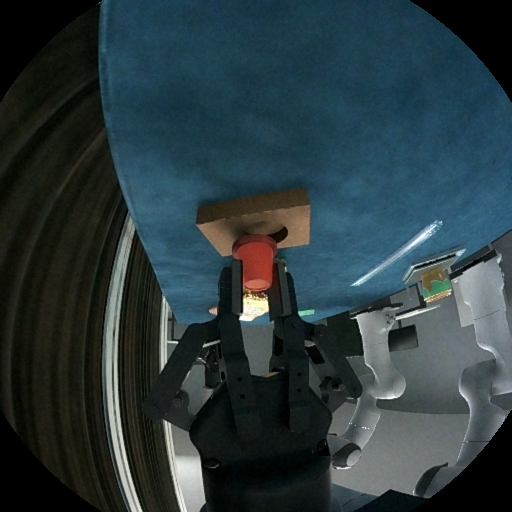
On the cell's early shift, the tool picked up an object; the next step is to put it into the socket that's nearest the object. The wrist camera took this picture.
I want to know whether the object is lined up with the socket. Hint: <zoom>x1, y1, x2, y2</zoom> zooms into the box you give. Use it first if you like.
<zoom>200, 190, 320, 310</zoom>
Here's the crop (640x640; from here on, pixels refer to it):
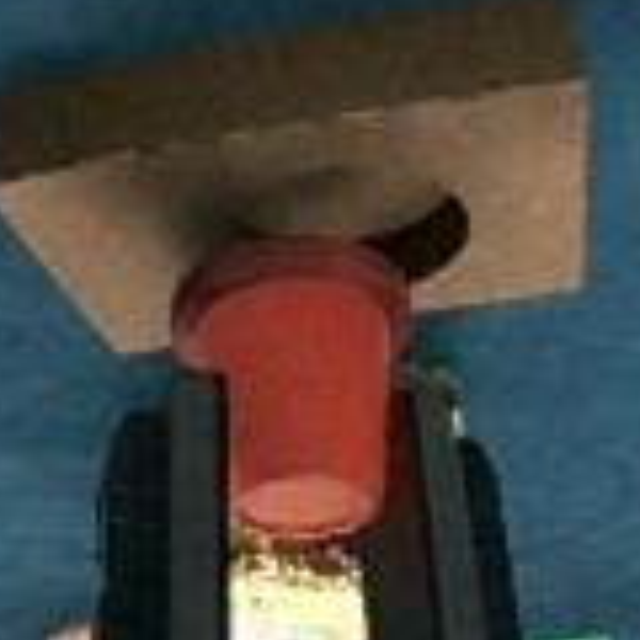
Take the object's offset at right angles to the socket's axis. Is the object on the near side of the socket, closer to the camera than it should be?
No
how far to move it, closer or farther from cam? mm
closer, 2.7 mm
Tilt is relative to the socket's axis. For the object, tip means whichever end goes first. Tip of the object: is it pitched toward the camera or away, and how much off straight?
Away, 6°
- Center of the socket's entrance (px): [343, 240]
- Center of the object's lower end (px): [290, 305]
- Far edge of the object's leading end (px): [296, 366]
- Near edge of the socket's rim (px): [341, 166]
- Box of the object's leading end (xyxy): [169, 231, 409, 366]
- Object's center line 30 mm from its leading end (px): [303, 504]
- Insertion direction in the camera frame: [-0.05, -0.90, 0.43]
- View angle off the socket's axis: 59°
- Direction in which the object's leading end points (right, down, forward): [-0.06, -0.85, 0.52]
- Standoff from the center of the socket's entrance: 8.3 mm
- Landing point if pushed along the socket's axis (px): [287, 253]
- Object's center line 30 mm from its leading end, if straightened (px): [301, 513]
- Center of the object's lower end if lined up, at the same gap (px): [347, 291]
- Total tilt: 6°
